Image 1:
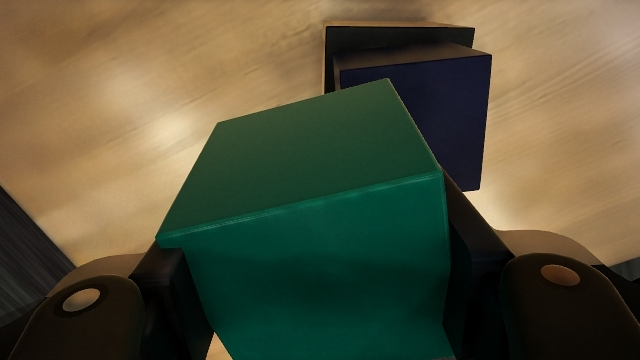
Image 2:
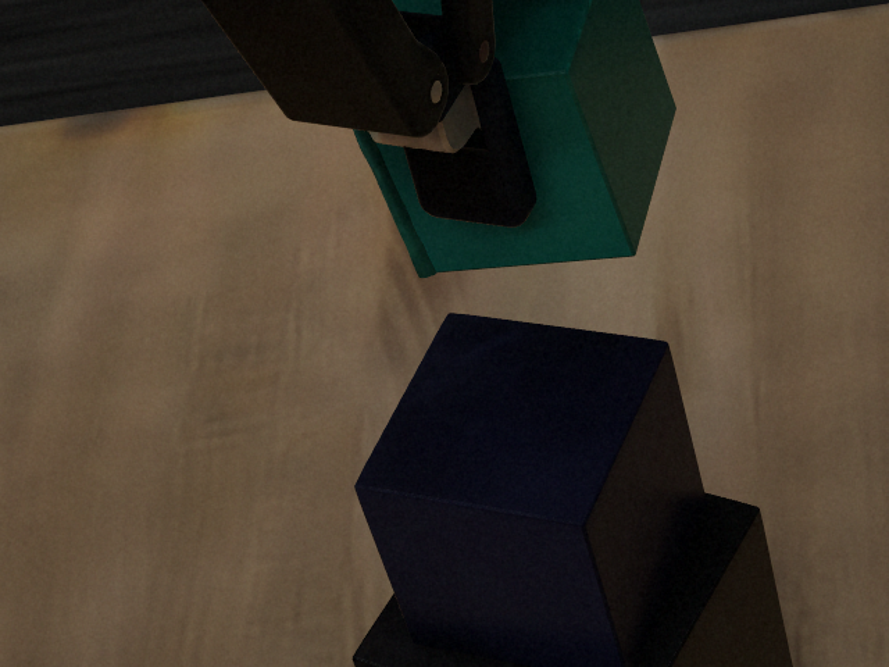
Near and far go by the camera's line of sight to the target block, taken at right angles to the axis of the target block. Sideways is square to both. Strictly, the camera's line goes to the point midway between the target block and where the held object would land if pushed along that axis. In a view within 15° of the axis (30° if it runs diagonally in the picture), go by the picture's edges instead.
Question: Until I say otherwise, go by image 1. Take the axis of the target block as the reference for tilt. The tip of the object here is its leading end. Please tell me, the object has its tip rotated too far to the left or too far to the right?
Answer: Too far to the right.
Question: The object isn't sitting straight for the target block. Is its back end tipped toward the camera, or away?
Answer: Away
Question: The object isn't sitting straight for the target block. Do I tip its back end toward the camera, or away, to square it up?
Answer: Toward
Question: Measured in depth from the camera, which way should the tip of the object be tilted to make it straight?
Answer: Away from the camera
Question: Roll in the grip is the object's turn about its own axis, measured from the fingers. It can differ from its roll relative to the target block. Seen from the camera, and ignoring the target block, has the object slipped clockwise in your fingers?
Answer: No
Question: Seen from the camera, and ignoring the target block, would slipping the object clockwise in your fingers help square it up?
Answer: Yes
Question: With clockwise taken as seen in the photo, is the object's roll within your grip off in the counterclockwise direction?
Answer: Yes
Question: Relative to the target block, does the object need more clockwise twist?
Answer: Yes.
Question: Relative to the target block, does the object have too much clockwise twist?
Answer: No.
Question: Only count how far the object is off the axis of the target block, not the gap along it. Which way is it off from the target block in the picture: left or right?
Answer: Left
